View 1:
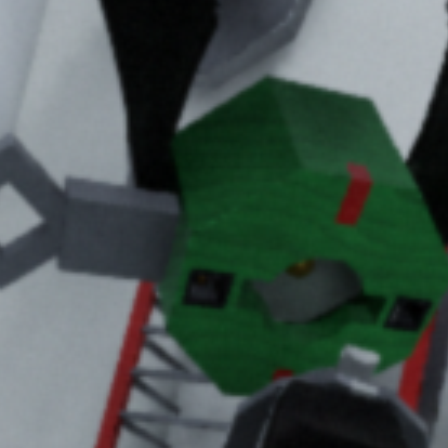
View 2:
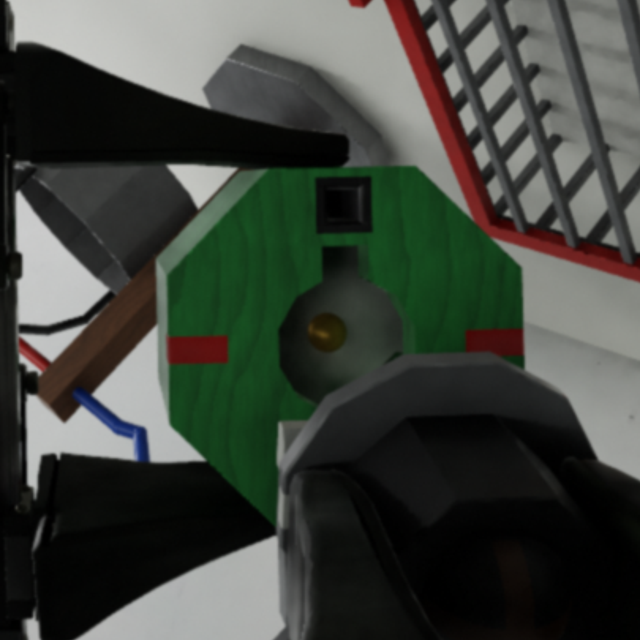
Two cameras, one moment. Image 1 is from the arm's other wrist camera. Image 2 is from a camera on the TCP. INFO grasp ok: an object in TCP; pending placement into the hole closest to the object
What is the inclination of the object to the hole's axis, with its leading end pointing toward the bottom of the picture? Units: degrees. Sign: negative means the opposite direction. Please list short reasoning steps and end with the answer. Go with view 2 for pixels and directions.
Leading end at (397, 433)
30 mm back along its center line: (486, 587)
If it were straight, that would be at (482, 506)
The difference has a component of 86.1 px toward the bottom of the picture
At about 9.13 px/mm, that's 86.1 / 9.13 = 9.4 mm
Its rear end leans asin(9.4 / 30) = 18° that way, so its leading end points toward the top of the picture
=> -18
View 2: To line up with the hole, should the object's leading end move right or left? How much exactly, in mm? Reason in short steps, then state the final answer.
Leading end at (397, 433), hole at (346, 347)
Gap along the axis ≈ 38.2 mm
Pushed straight in, it lands at (332, 378)
Its miss has a component of 14.0 px left
Scale that way ≈ 5.41 px/mm
Offset = 14.0 / 5.41 = 2.6 mm
=> 2.6 mm right
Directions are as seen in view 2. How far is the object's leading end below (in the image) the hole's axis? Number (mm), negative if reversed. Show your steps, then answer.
Leading end at (397, 433), hole at (346, 347)
Gap along the axis ≈ 38.2 mm
Pushed straight in, it lands at (332, 378)
Its miss has a component of 30.9 px toward the bottom of the picture
Scale that way ≈ 5.46 px/mm
Offset = 30.9 / 5.46 = 5.7 mm
=> 5.7
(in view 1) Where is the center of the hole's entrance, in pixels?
(312, 301)
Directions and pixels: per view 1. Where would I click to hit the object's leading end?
(332, 406)
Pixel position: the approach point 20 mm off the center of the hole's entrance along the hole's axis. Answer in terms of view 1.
(332, 358)
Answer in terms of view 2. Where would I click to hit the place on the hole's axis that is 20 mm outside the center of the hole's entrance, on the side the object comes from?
(378, 368)
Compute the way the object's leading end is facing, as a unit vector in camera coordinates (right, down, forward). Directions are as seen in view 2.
[-0.05, -0.29, 0.95]
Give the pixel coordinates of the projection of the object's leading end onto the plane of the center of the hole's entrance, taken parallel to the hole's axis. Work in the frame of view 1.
(294, 290)
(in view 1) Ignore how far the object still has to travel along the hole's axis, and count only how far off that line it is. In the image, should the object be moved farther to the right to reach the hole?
Yes
